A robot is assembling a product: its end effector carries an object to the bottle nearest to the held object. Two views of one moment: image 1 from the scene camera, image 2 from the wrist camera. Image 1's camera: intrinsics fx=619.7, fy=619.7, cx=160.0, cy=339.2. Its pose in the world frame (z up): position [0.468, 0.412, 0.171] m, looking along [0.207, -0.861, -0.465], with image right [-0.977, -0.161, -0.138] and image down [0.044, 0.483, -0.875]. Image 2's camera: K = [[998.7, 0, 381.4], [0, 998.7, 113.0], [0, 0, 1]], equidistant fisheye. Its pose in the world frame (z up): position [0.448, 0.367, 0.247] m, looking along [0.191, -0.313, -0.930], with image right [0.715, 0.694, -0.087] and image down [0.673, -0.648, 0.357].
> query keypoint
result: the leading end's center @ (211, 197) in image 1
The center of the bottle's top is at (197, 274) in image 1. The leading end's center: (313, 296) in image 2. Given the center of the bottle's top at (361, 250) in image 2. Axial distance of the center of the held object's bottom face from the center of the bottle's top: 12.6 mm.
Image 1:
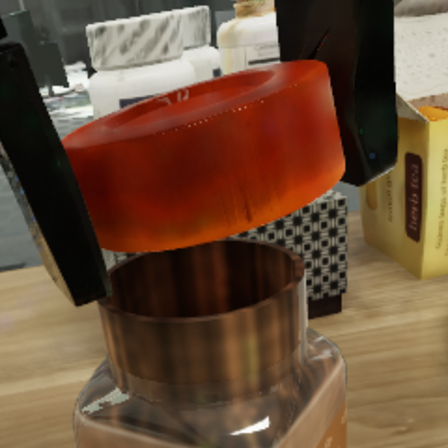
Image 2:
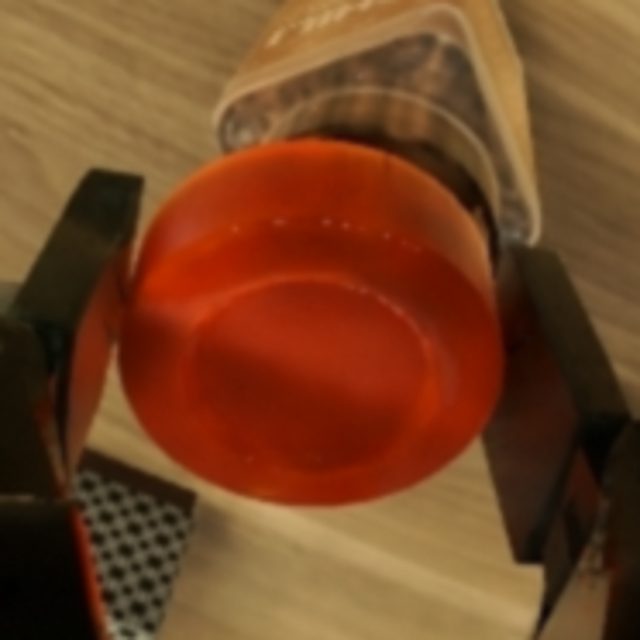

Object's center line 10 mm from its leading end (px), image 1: (196, 138)
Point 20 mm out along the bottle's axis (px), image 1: (183, 159)
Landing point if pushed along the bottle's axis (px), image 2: (326, 248)
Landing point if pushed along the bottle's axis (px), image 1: (218, 265)
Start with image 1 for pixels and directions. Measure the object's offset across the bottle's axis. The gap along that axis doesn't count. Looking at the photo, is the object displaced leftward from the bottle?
No
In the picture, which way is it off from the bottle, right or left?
right
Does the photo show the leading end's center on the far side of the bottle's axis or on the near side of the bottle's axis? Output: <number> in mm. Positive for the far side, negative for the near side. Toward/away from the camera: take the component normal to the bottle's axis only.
2.7
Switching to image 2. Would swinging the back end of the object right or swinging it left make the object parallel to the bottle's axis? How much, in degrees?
7.6° left
